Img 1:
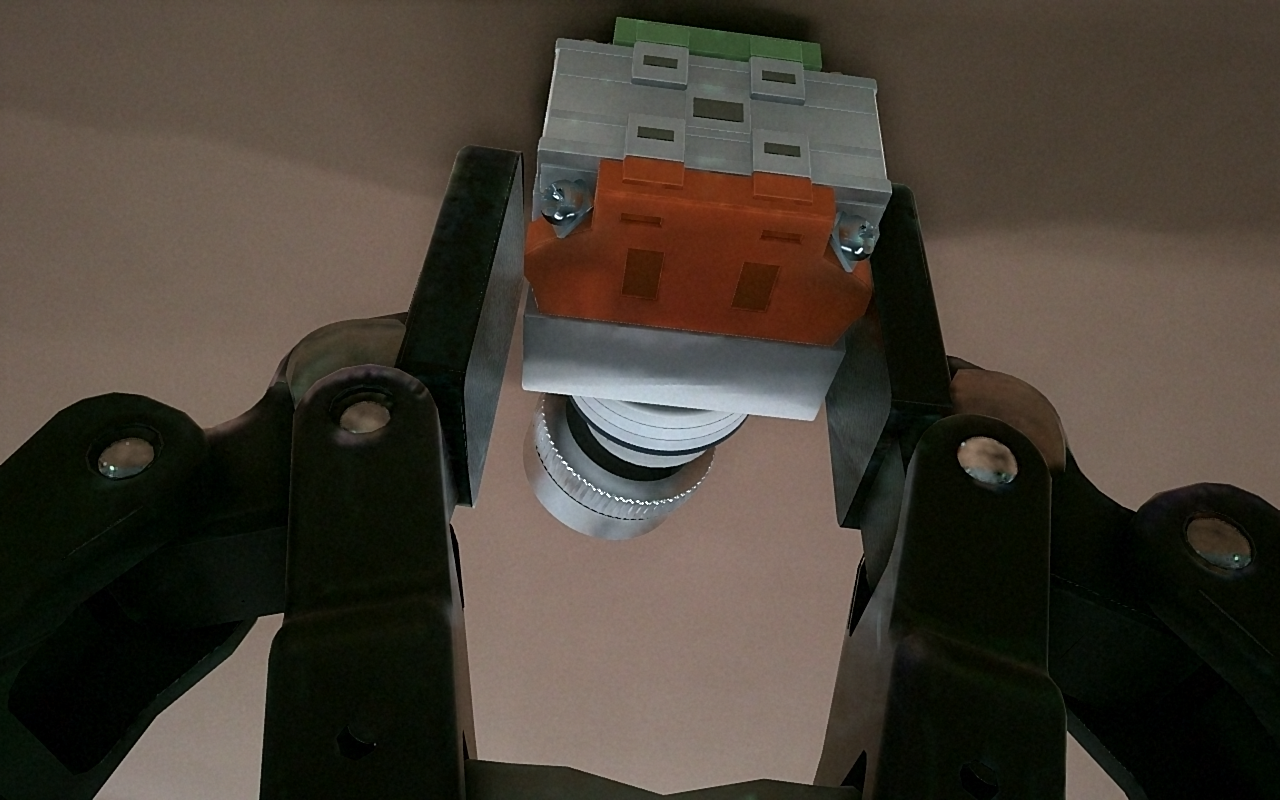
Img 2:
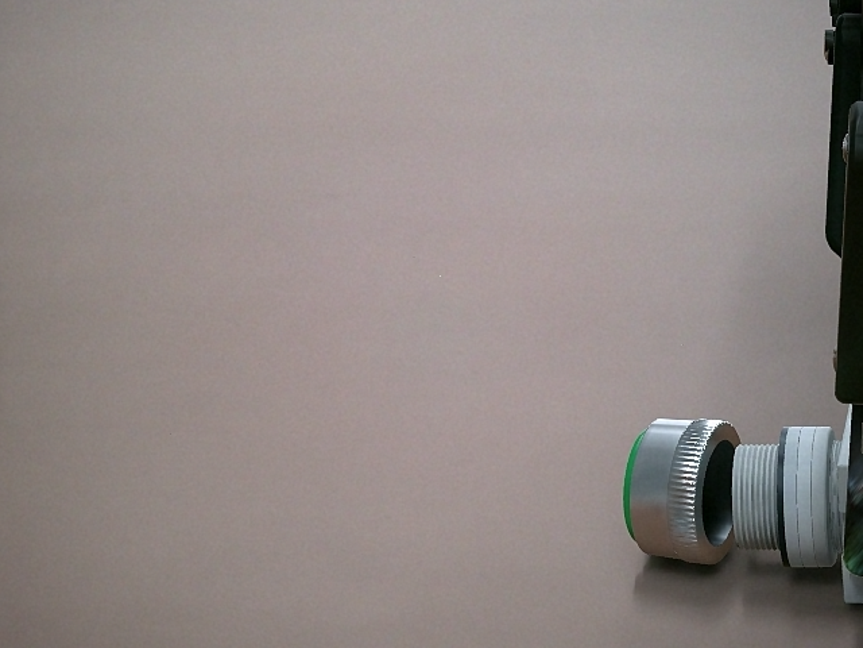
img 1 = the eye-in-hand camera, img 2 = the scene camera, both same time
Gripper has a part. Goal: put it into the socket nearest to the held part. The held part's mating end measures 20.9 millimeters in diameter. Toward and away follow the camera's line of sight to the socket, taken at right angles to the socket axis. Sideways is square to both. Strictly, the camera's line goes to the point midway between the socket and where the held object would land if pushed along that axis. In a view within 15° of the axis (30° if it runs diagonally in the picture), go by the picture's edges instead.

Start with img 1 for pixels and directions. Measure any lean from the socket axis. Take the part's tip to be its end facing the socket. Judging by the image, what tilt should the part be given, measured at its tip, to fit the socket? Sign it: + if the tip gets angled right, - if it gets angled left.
-12°
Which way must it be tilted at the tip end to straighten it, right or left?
left
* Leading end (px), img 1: (653, 409)
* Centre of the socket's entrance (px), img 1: (632, 419)
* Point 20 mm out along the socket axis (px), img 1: (681, 344)
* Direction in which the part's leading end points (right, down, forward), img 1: [-0.11, 0.57, 0.81]
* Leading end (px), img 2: (738, 497)
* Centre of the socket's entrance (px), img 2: (720, 493)
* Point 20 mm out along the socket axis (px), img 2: (816, 502)
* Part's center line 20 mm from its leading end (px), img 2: (840, 496)
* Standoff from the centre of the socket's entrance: 4.4 mm
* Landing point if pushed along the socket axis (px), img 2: (717, 495)
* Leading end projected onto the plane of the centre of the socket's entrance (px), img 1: (642, 424)
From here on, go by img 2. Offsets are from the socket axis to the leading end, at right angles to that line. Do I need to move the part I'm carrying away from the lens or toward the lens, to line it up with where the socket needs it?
I need to move it away from the lens.
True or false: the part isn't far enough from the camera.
True
